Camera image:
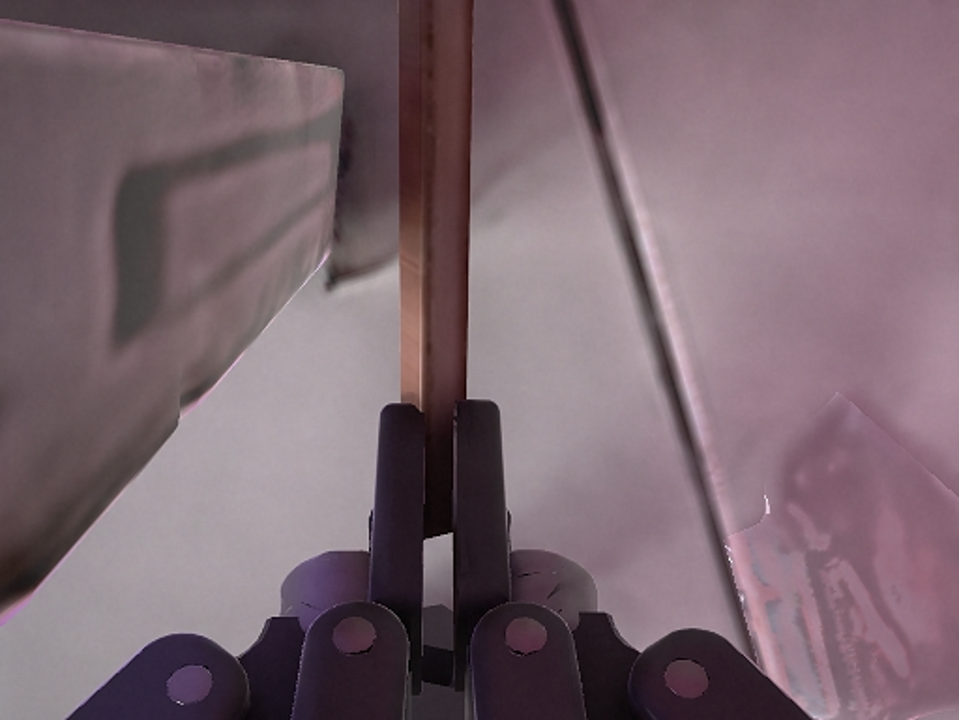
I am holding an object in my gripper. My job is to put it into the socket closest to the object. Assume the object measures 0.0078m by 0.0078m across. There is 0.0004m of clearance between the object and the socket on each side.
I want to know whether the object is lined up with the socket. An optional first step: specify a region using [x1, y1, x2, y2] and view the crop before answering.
[170, 210, 680, 720]
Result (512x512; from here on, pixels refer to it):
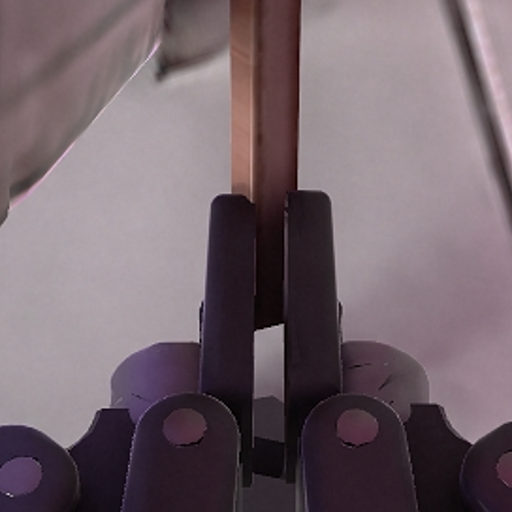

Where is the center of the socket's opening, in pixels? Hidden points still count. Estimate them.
[264, 456]

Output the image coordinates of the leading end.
[263, 316]

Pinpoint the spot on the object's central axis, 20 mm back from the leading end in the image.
[264, 200]

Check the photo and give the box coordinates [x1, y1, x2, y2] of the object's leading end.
[230, 300, 296, 333]

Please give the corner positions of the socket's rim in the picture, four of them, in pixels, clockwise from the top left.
[242, 433], [290, 443], [286, 480], [237, 470]

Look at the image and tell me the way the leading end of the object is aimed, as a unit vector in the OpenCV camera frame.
[-0.02, 0.93, 0.36]

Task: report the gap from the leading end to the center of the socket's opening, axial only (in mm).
32.7

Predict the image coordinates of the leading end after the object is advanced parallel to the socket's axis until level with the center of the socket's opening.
[225, 462]

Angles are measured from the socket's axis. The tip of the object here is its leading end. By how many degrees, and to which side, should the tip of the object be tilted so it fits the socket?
13° to the left

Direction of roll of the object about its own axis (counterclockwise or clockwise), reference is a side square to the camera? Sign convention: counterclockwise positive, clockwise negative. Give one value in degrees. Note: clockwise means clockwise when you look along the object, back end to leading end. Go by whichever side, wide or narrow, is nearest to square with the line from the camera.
+27

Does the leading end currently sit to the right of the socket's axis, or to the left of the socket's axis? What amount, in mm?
6.2 mm left

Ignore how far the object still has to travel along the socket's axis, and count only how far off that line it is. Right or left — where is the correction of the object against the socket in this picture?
Right

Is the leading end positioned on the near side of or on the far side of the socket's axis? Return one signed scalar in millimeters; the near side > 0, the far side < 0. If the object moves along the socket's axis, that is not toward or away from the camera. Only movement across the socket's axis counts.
+3.6

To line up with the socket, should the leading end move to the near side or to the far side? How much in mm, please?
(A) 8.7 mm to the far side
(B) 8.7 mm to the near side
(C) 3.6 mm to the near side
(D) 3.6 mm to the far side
D

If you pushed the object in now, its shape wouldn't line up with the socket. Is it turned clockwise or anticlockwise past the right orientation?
It's turned anticlockwise past it.

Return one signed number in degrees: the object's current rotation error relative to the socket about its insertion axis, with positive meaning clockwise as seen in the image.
-31

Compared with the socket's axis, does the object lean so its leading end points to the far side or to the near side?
Near side

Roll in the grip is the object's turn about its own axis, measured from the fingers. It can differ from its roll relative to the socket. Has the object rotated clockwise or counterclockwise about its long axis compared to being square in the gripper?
Counterclockwise
